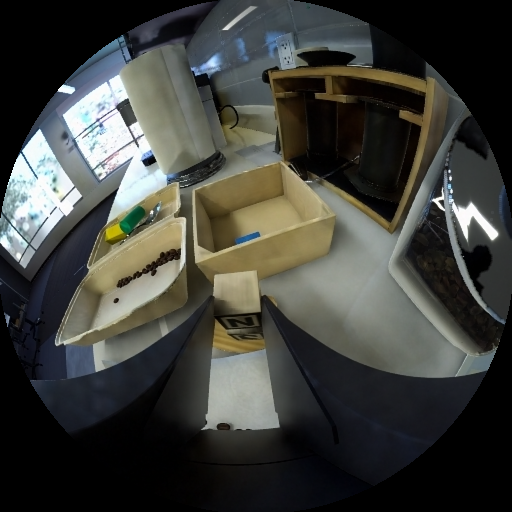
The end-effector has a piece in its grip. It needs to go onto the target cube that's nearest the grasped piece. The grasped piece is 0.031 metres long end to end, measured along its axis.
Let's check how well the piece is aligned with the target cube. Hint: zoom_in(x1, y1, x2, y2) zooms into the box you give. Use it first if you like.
zoom_in(200, 260, 300, 360)
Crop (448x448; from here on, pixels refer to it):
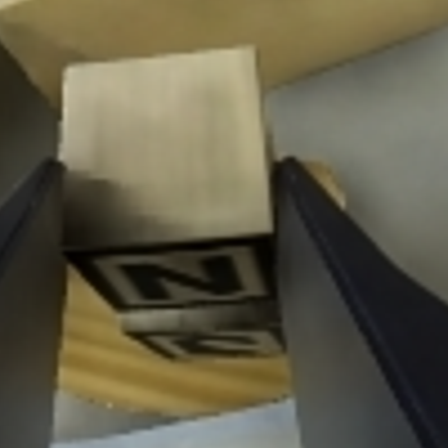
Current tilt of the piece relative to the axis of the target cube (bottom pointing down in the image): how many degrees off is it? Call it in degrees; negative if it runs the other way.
4
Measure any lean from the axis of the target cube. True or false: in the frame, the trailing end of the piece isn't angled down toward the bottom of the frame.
True
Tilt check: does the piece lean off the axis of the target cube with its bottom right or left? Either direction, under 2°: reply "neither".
left
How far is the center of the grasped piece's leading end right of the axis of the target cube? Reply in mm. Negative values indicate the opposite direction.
1.1
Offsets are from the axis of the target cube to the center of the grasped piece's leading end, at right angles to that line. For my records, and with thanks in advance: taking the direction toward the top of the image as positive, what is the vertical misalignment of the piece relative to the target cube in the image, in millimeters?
+2.6 mm
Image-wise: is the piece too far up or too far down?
Too far up
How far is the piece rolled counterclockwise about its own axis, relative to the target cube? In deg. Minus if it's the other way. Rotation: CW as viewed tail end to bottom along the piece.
3
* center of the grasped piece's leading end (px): (196, 226)
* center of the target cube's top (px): (197, 249)
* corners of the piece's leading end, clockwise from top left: (114, 157), (273, 141), (290, 299), (114, 314)
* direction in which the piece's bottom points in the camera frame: [0.09, 0.63, 0.77]
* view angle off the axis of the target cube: 22°
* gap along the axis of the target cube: 5.2 mm
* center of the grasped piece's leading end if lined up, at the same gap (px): (190, 240)
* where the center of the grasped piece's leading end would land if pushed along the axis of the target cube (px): (204, 235)
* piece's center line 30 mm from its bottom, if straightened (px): (143, 158)
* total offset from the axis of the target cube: 2.9 mm
